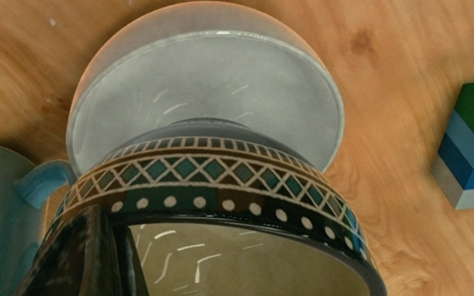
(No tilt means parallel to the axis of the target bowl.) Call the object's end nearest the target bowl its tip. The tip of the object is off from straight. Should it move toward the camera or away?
away

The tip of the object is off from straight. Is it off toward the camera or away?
toward

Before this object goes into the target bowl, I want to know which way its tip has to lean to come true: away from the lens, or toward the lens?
Away from the lens

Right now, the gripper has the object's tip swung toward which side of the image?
Right

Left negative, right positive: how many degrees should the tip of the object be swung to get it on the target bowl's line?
-10°

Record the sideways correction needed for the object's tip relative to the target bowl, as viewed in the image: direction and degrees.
Left, 10°
